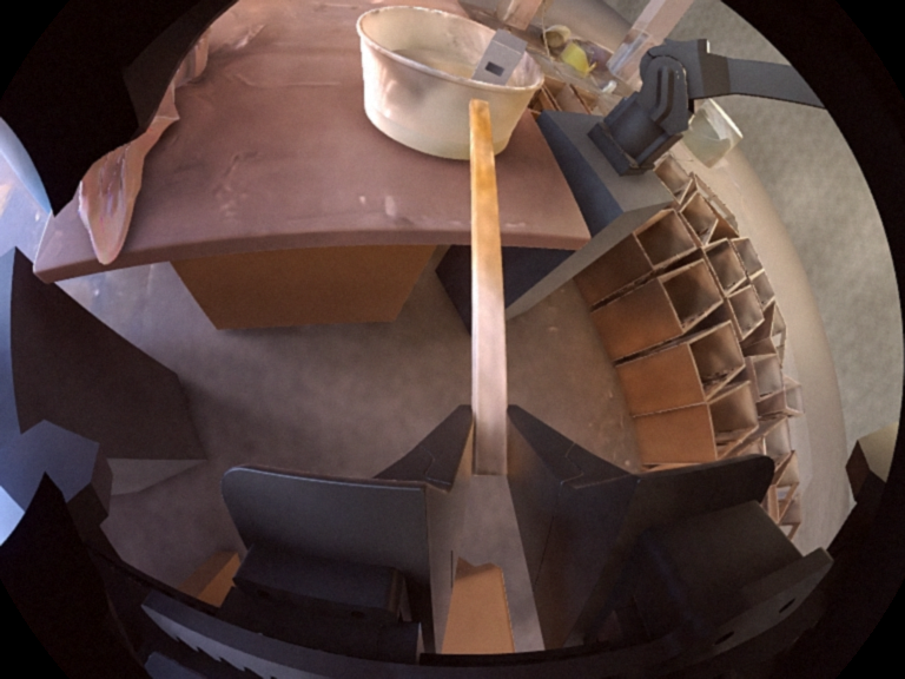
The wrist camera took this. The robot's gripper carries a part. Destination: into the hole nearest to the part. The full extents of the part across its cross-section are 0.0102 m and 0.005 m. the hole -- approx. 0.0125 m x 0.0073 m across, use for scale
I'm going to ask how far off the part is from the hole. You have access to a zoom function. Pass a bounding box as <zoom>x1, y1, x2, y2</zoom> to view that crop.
<zoom>400, 40, 520, 160</zoom>
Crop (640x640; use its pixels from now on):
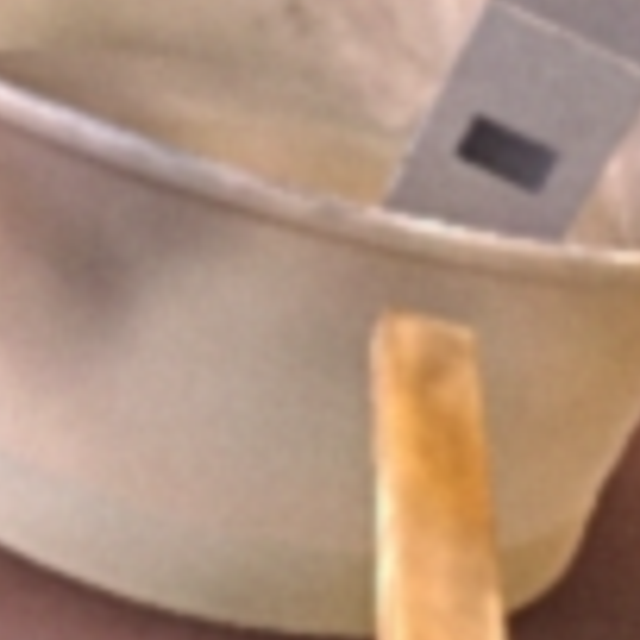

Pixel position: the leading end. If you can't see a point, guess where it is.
(423, 334)

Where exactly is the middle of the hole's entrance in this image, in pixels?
(506, 154)

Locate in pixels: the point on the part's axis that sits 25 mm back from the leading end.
(431, 458)

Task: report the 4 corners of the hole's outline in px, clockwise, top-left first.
(474, 112), (563, 154), (538, 196), (451, 155)

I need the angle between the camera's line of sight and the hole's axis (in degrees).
22

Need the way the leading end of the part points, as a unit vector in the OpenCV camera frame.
[0.02, -0.93, 0.37]

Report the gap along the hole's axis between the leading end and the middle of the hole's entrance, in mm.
58

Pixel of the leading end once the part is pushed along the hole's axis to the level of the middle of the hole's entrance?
(508, 155)

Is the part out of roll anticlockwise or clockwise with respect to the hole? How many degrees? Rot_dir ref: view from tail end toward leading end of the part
4 degrees anticlockwise

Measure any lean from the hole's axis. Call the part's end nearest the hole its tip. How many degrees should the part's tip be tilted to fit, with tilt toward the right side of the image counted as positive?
13°

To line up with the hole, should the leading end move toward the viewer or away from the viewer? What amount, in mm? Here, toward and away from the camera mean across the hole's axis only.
0 mm

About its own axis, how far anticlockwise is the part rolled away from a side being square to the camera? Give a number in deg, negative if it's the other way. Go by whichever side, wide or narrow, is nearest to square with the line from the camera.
-23

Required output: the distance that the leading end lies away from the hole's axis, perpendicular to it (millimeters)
0
